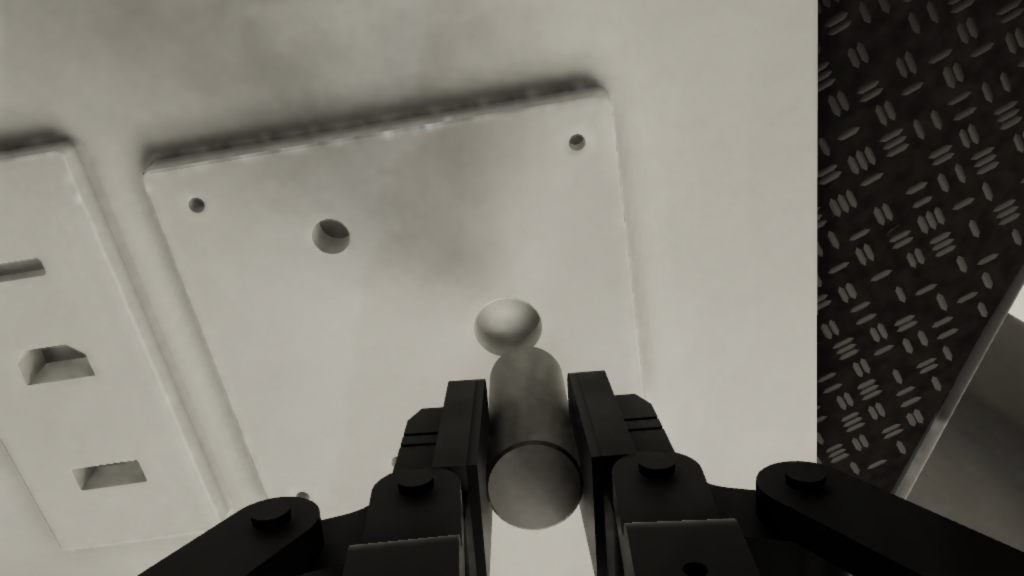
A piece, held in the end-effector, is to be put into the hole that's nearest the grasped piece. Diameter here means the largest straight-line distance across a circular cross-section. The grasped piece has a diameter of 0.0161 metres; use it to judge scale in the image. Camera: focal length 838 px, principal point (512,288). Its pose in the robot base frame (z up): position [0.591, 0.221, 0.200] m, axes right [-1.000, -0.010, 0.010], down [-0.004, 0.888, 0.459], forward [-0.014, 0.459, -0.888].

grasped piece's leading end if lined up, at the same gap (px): (508,396)

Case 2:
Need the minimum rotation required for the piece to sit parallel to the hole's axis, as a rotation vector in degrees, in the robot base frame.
[-13, 0, 0]
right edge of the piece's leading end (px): (563,379)
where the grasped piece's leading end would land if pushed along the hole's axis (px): (523,312)

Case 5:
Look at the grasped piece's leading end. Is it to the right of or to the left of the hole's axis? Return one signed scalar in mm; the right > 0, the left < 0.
4.1

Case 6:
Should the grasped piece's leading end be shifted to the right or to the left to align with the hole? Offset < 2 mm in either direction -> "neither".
left
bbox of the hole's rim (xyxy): [474, 297, 541, 356]

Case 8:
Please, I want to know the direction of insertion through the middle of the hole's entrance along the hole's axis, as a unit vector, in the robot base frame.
[0.00, 0.00, -1.00]
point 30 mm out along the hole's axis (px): (508,395)

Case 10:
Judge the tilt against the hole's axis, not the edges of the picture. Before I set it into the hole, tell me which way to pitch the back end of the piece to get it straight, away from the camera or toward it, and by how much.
Away from the camera by 13°

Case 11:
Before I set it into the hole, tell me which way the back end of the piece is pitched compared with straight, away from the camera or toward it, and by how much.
Toward the camera by 13°
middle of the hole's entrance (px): (507,327)
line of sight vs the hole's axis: 30 deg

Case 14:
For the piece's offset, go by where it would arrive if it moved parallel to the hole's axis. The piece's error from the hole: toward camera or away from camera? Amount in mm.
Toward camera, 4.2 mm.
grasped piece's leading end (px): (526,380)

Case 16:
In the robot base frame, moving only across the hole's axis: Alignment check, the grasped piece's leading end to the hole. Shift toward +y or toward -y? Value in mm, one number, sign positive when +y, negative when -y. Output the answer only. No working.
4.4
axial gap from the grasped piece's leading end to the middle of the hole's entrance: 30.6 mm

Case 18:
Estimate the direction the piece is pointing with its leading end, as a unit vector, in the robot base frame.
[0.00, 0.23, -0.97]
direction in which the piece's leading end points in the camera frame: [-0.01, -0.25, 0.97]
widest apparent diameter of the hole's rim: 67 px
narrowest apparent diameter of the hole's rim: 58 px

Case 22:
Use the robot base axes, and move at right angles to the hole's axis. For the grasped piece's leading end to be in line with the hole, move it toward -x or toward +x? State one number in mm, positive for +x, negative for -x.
3.9
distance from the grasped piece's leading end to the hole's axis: 5.9 mm
